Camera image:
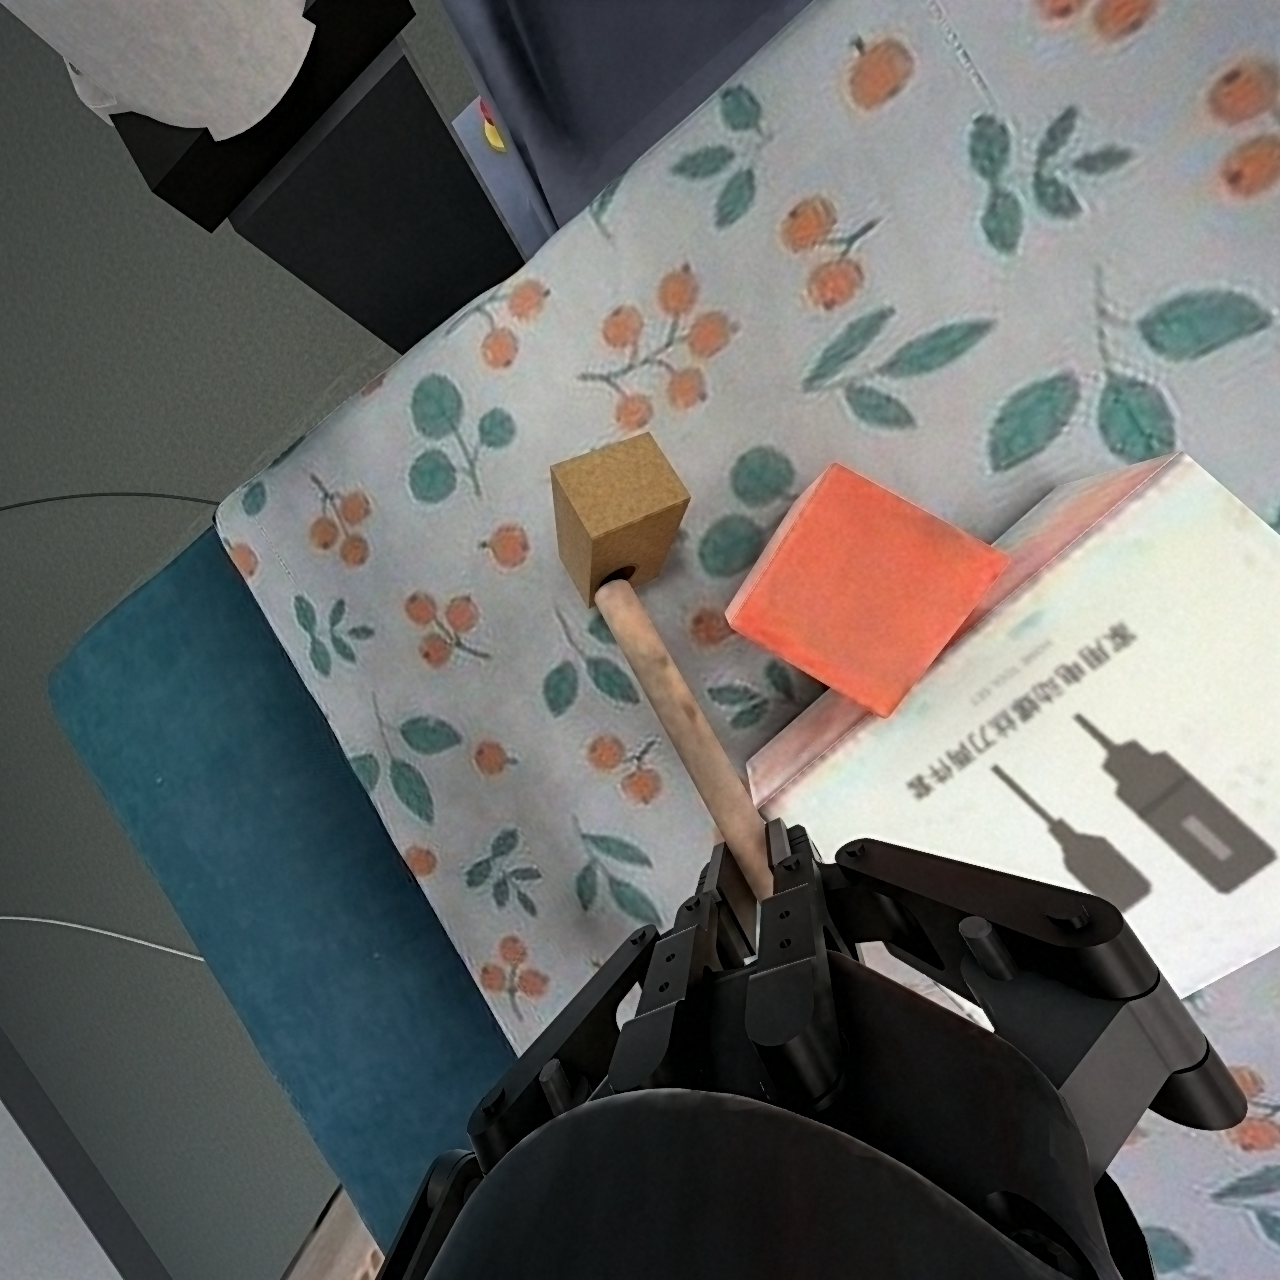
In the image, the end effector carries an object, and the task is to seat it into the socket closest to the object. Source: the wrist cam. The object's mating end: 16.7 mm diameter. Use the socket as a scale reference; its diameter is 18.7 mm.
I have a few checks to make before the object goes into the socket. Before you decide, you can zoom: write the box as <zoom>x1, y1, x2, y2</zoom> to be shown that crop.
<zoom>520, 550, 690, 720</zoom>
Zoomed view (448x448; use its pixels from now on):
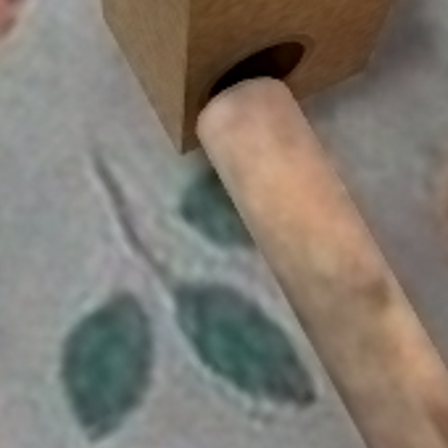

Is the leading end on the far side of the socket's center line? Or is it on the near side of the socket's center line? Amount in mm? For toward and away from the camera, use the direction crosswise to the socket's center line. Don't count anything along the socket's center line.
Near side, 8 mm

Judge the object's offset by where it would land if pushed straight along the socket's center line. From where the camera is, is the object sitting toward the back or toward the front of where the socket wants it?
front

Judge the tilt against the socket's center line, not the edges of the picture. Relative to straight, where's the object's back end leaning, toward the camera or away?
It's leaning away from the camera.

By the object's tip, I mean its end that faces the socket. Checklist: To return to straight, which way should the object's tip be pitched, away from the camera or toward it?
The tip should be pitched 3° away from the camera.

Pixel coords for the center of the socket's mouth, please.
[257, 74]

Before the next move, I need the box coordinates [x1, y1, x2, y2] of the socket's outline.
[208, 41, 304, 105]

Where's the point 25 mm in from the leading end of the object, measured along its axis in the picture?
[304, 223]

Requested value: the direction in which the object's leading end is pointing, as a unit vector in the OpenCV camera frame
[-0.48, -0.87, 0.15]

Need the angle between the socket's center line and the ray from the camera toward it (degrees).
70°

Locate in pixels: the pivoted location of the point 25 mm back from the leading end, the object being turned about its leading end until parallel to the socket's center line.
[305, 221]

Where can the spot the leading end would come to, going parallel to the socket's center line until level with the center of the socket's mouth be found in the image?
[221, 74]
